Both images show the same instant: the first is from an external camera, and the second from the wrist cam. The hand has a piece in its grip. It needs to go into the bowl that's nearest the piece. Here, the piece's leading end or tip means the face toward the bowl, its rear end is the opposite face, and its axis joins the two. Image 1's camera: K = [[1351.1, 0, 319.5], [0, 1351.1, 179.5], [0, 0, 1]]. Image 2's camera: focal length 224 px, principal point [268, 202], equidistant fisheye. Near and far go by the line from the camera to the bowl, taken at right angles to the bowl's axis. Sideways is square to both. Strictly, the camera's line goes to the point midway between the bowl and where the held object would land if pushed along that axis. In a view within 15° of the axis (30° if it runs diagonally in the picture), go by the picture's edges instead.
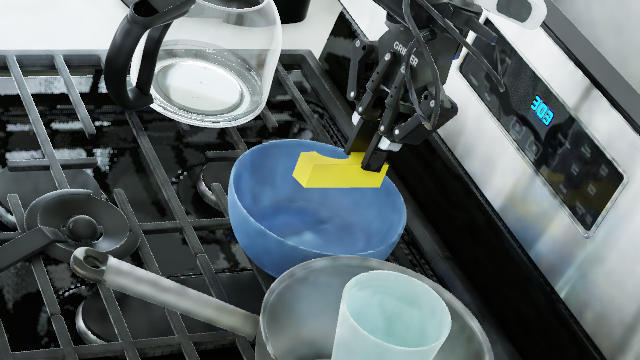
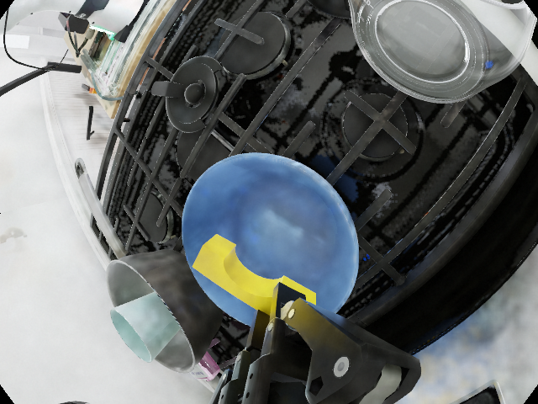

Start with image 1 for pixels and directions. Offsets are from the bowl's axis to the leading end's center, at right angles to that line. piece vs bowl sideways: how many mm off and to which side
10.4 mm, right
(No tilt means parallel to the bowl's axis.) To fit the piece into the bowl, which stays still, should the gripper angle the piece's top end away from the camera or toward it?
Angle the top end 11 degrees toward the camera.
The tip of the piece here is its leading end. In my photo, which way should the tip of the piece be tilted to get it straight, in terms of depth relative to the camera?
Away from the camera
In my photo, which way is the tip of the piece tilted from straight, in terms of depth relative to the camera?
Toward the camera
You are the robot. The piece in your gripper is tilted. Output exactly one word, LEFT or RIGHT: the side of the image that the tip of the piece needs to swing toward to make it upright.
RIGHT
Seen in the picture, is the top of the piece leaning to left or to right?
right
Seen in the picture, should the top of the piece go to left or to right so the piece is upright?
left
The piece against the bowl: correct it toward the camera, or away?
toward the camera
